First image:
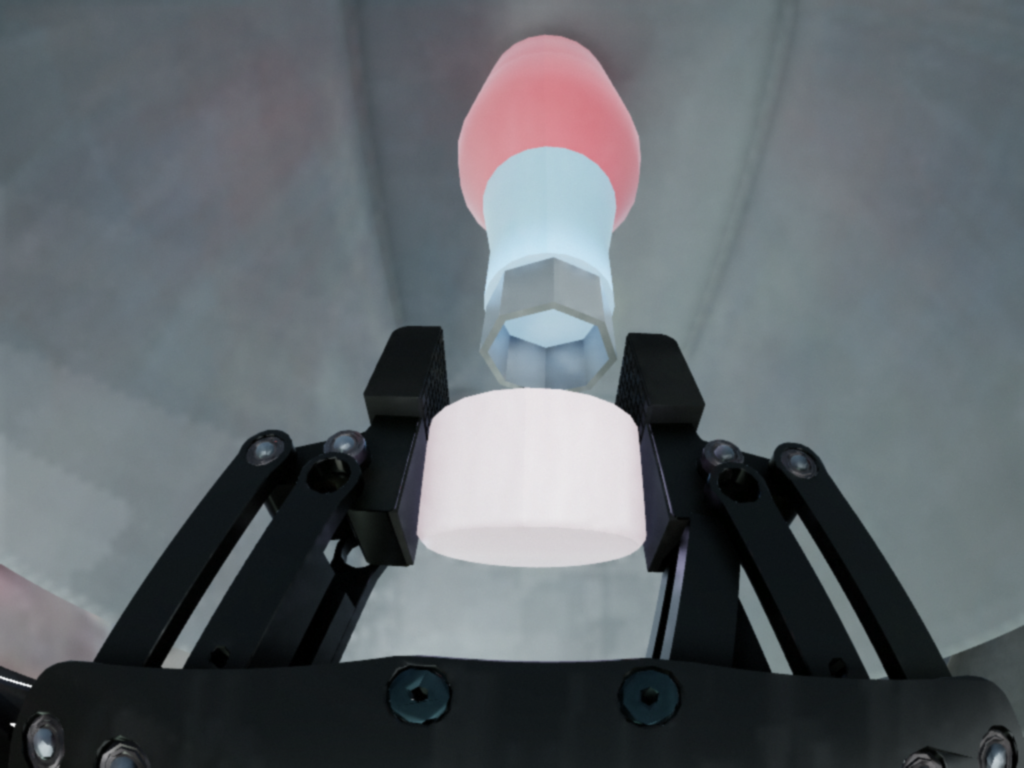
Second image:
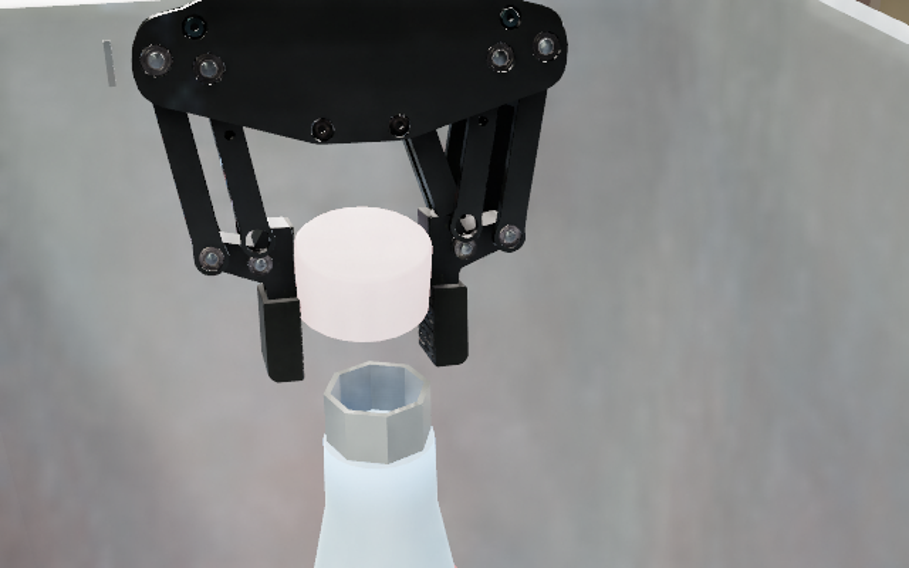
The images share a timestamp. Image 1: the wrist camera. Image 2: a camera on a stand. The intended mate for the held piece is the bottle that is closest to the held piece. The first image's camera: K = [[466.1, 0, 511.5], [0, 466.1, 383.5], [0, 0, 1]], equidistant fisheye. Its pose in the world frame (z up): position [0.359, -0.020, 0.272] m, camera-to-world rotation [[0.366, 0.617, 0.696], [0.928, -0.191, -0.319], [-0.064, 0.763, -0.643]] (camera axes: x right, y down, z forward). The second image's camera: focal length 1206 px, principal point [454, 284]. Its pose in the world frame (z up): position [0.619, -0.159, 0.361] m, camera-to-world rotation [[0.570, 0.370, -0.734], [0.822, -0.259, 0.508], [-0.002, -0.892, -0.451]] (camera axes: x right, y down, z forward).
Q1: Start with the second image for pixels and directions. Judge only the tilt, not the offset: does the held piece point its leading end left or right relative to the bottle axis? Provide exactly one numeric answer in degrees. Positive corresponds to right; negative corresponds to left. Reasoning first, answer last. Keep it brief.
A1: Leading end at [362, 300]
10 mm back along its center line: [362, 264]
If it were straight, that would be at [360, 260]
The difference has a component of 2.3 px right
At about 4.57 px/mm, that's 2.3 / 4.57 = 0.5 mm
Its rear end leans asin(0.5 / 10) = 3° that way, so its leading end points left
So: -3
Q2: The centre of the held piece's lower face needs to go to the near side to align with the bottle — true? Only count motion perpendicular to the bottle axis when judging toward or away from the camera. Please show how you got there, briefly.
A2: The second image: leading end at [362, 300], bottle at [377, 387]
The first image: leading end at [533, 441], bottle at [548, 355]
Let g be the gap along the axis, d the offset away from the second image's camera, and s the offset to the right in the second image
s ≈ -2.7 mm
In the second image it looks 19.5 mm out along the axis: 0.85 g + 0.53 d = 19.5
In the first image it looks 12.3 mm out along the axis: 0.72 g - 0.68 d + 0.14 s = 12.3
Solving: g = 20.8 mm, d = 3.4 mm
So: yes
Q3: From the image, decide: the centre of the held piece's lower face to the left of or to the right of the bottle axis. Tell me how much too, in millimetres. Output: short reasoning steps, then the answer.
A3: Leading end at [362, 300], bottle at [377, 387]
Gap along the axis ≈ 20.8 mm
Pushed straight on, it lands at [365, 380]
Its miss has a component of 11.9 px left
Scale that way ≈ 4.35 px/mm
Offset = 11.9 / 4.35 = 2.7 mm
So: left, 2.7 mm
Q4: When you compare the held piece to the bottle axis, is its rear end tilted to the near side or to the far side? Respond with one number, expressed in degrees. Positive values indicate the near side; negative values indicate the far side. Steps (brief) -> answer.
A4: If it were straight, the held piece would be seen about 62° from end-on
It's seen about 54° from end-on
Its rear end leans 62 - 54 = 8° to the near side, so its leading end points to the far side
So: +8
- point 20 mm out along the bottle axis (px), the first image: [547, 451]
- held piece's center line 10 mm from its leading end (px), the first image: [532, 508]
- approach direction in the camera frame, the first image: [0.06, -0.76, 0.64]
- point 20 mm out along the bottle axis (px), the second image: [374, 310]
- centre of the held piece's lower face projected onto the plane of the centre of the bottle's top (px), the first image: [537, 339]
